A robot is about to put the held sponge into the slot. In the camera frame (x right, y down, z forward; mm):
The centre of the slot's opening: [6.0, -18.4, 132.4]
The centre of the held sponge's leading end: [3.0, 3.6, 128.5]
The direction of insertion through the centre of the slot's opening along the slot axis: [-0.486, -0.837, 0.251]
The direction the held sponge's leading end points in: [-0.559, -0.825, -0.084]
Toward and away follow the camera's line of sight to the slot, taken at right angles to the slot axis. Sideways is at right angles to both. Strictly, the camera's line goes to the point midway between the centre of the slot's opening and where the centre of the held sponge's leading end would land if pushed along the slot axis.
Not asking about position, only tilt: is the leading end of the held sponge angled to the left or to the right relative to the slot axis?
Left
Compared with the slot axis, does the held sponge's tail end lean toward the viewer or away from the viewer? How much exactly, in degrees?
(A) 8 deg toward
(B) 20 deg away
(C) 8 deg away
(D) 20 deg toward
B
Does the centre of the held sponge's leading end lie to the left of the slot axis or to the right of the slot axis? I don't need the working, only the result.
Left
